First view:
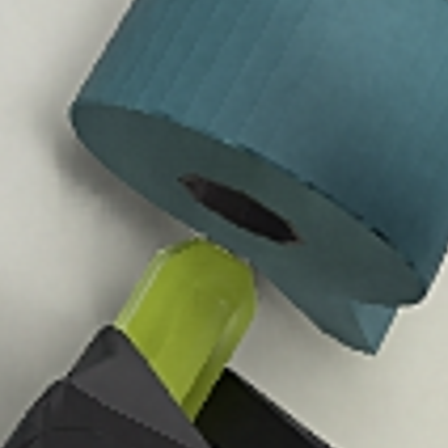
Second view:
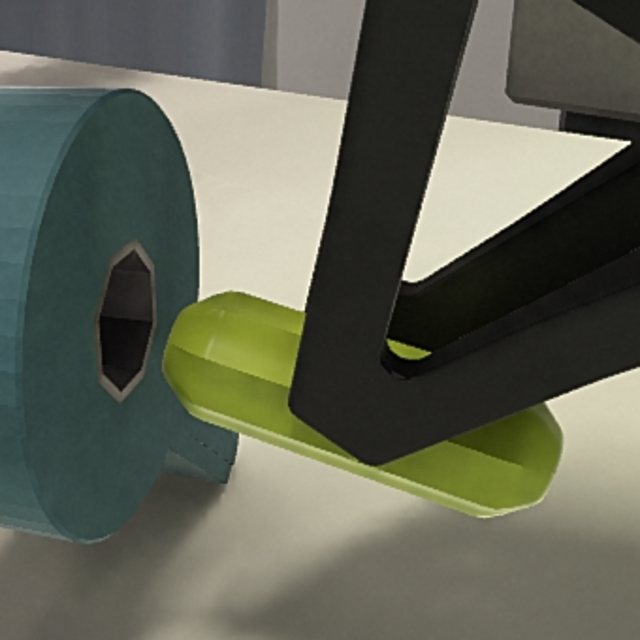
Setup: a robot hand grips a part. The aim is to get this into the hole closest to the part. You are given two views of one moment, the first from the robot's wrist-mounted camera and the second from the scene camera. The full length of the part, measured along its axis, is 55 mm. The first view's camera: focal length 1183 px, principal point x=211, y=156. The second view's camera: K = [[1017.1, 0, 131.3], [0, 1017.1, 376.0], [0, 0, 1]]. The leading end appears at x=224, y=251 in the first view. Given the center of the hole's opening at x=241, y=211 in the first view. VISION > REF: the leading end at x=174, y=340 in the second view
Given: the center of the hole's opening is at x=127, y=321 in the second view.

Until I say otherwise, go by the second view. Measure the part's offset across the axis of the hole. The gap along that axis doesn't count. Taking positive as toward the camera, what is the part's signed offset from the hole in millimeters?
-2.8 mm
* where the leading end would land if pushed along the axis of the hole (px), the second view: x=133, y=336
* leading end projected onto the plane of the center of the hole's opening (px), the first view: x=242, y=217
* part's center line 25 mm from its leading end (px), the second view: x=339, y=396
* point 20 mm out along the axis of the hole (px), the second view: x=259, y=335
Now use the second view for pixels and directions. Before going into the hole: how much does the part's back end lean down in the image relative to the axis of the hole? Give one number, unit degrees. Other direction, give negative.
+12
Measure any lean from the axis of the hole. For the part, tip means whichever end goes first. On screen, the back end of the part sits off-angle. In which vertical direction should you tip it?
Up
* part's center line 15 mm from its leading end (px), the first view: x=178, y=329
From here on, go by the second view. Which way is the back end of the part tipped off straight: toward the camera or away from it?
The back end is tipped away from the camera.
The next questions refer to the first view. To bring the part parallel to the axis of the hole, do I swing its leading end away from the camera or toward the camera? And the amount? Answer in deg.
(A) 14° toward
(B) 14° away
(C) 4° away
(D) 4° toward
B
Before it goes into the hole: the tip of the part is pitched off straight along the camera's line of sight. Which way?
Toward the lens
